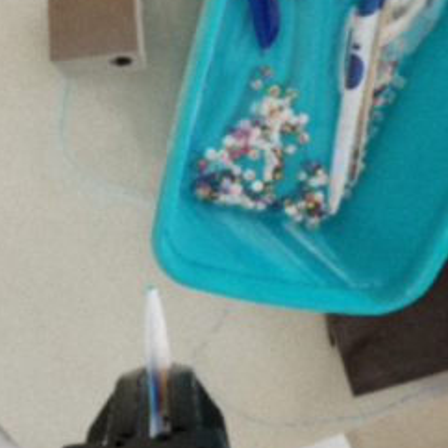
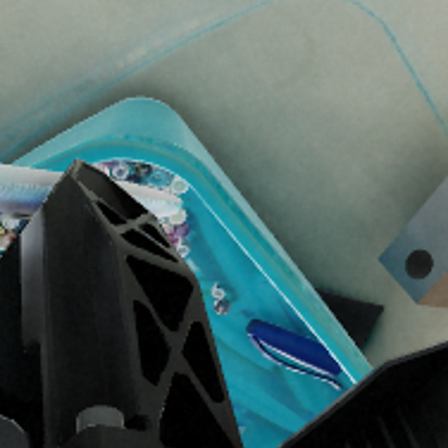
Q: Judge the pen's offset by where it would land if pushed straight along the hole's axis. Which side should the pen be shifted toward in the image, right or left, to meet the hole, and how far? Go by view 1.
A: Left, 6 mm
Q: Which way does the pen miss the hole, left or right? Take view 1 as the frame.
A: right
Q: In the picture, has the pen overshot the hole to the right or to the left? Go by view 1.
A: It has overshot to the right.
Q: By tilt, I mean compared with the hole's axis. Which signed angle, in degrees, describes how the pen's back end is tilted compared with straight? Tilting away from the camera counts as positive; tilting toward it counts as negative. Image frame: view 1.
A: -12°
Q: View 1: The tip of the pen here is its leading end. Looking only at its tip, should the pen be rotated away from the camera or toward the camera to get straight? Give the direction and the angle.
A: Toward the camera, 12°
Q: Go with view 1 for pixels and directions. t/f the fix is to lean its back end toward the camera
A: false
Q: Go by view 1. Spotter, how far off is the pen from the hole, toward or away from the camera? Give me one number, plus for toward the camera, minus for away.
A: -6 mm
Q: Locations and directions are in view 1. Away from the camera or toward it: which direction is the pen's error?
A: Away from the camera.
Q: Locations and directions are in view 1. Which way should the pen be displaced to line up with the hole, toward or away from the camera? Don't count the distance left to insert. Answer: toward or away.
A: toward
